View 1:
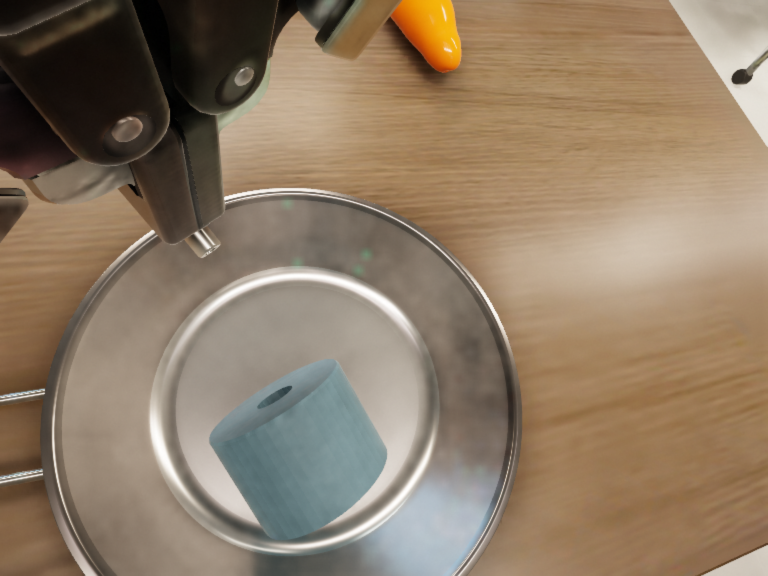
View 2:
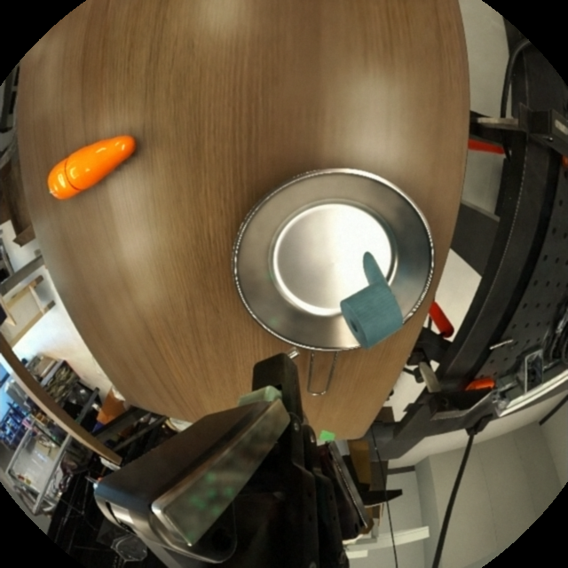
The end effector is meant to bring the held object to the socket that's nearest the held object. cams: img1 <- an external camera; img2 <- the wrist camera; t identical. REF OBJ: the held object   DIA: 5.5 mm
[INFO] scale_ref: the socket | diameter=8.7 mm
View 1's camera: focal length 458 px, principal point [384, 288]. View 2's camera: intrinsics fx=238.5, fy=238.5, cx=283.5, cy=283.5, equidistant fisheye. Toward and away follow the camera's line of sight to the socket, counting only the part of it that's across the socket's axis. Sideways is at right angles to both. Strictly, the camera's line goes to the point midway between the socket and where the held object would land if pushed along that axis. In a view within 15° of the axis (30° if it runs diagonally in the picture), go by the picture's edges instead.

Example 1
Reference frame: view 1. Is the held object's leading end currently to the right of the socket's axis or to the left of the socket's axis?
right
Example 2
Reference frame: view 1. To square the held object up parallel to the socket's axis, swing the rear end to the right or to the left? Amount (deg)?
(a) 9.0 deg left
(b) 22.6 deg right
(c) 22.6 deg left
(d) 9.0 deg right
d
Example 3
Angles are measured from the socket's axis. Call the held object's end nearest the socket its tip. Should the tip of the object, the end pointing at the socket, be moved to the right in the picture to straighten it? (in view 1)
No
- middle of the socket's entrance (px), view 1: [274, 396]
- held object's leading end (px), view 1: [211, 251]
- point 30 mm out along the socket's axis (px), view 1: [205, 279]
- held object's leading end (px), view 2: [297, 350]
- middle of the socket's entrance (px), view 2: [353, 325]
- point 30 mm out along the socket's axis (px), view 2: [307, 350]
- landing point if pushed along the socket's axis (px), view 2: [352, 320]
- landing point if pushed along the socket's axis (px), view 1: [290, 387]
